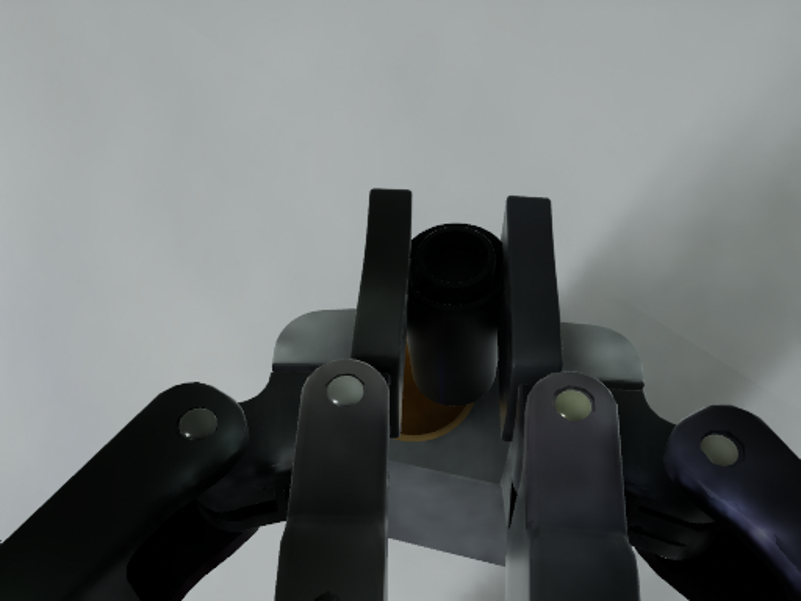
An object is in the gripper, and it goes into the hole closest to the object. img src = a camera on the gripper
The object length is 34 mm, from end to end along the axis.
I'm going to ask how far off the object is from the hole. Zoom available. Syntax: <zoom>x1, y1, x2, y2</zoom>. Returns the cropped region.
<zoom>300, 200, 610, 510</zoom>
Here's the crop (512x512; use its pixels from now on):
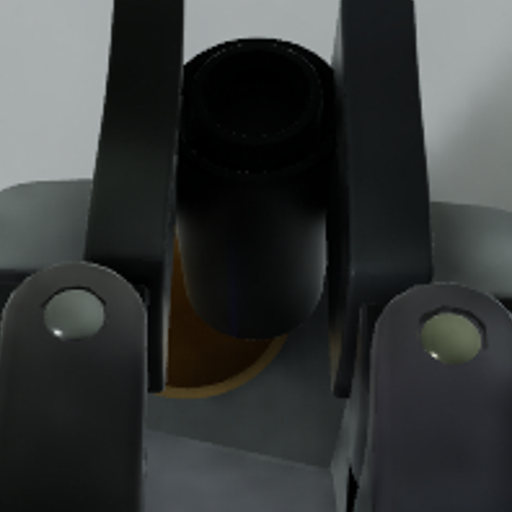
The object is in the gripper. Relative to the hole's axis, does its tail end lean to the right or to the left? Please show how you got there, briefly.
Leading end at [253, 282]
30 mm back along its center line: [257, 114]
If it were straight, that would be at [226, 129]
The difference has a component of 33.2 px to the right
At about 9.75 px/mm, that's 33.2 / 9.75 = 3.4 mm
Its tail end leans asin(3.4 / 30) = 7° that way, so its leading end points to the left
Answer: right
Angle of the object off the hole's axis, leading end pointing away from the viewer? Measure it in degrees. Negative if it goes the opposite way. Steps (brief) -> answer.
Leading end at [253, 282]
30 mm back along its center line: [257, 114]
If it were straight, that would be at [226, 129]
The difference has a component of 9.1 px away from the viewer
At about 7.65 px/mm, that's 9.1 / 7.65 = 1.2 mm
Its tail end leans asin(1.2 / 30) = 2° that way, so its leading end points toward the viewer
Answer: -2
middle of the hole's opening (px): [194, 304]
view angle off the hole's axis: 32°
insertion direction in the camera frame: [0.14, 0.59, 0.80]
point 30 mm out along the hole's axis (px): [158, 158]
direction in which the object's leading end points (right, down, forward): [0.04, 0.64, 0.77]
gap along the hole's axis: 3.5 mm
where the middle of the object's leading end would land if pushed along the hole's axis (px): [256, 297]
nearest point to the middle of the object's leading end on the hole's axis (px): [190, 289]
